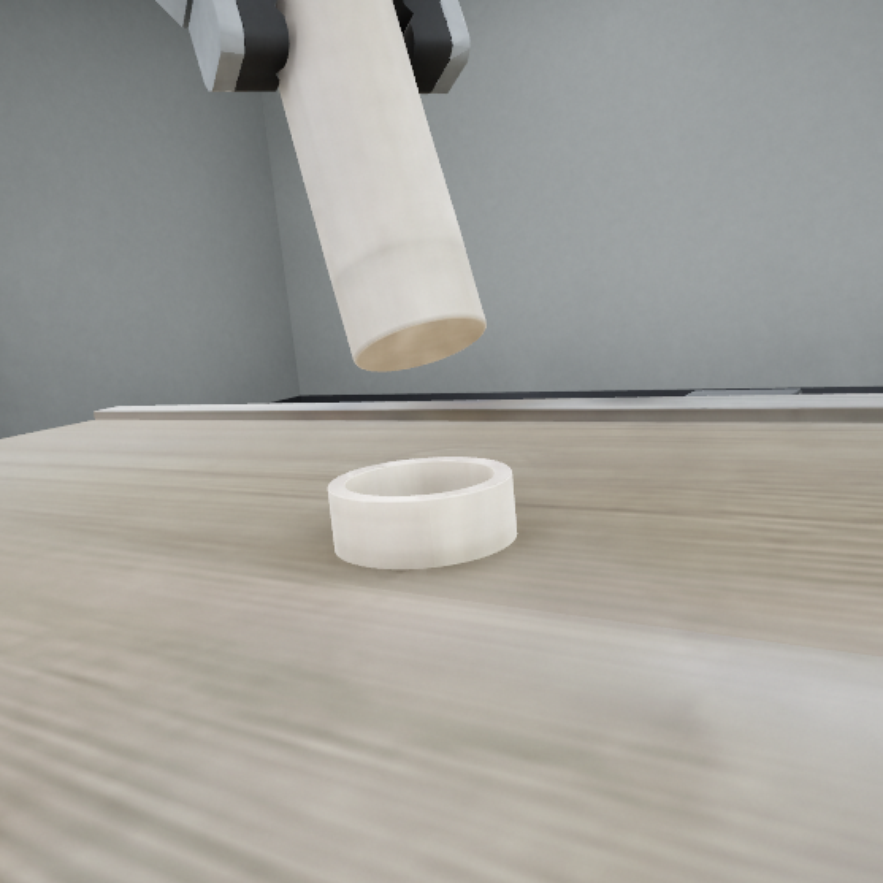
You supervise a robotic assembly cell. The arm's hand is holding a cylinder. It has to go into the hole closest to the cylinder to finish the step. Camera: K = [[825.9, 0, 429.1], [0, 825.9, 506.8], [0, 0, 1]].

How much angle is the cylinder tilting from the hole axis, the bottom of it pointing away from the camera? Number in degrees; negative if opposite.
-21
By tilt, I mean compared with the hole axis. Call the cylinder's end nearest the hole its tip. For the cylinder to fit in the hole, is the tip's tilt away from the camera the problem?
No
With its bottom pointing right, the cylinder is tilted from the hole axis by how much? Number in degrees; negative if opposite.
10
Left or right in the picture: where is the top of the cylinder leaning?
Left
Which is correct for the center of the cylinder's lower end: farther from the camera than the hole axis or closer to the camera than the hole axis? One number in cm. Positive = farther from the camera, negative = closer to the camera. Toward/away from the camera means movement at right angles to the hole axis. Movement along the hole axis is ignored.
0.24
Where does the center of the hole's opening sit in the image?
x=419, y=477
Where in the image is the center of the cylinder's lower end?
x=421, y=346
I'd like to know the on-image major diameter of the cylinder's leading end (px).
138
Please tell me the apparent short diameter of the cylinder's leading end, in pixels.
41
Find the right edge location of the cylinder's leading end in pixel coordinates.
x=488, y=328
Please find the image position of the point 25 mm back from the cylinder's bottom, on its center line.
x=390, y=238
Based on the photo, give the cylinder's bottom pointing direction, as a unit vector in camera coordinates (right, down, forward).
[0.27, 0.96, -0.11]
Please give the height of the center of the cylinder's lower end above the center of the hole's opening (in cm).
2.76
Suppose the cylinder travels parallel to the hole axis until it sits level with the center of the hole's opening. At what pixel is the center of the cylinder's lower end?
x=432, y=474
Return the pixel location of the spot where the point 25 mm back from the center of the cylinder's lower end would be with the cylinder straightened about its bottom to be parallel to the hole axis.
x=409, y=222
